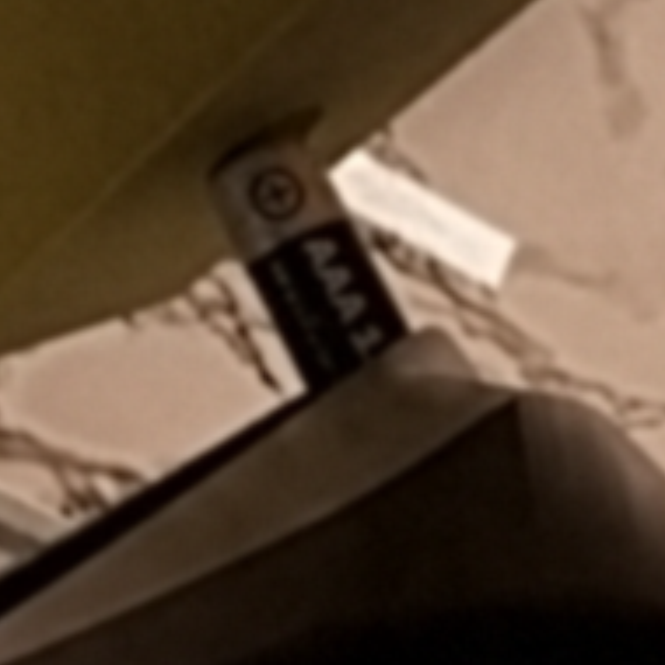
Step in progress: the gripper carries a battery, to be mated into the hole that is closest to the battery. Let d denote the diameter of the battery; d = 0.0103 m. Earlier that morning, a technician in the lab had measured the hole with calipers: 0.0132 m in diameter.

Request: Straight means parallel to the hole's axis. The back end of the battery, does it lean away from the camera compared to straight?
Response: No
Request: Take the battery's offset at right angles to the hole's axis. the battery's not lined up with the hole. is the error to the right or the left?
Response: to the left
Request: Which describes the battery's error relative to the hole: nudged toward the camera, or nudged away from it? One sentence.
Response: It's nudged toward the camera.
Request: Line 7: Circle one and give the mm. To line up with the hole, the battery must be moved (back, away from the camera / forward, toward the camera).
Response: Back, away from the camera, 9.3 mm
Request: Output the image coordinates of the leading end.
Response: [253, 155]
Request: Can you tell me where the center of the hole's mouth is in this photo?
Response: [265, 146]
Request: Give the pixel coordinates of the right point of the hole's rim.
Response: [324, 109]
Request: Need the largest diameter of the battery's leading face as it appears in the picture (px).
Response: 117
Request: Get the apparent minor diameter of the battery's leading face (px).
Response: 35
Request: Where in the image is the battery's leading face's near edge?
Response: [243, 139]
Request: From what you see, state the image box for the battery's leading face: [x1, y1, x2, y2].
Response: [200, 124, 306, 184]
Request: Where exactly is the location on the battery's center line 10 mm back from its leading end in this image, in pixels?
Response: [304, 256]
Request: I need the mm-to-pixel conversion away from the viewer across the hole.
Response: 2.6
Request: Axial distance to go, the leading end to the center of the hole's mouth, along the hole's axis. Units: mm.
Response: 2.4 mm
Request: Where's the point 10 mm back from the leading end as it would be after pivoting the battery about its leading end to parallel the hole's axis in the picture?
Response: [315, 251]
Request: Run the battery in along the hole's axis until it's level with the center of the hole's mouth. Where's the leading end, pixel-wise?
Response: [239, 132]
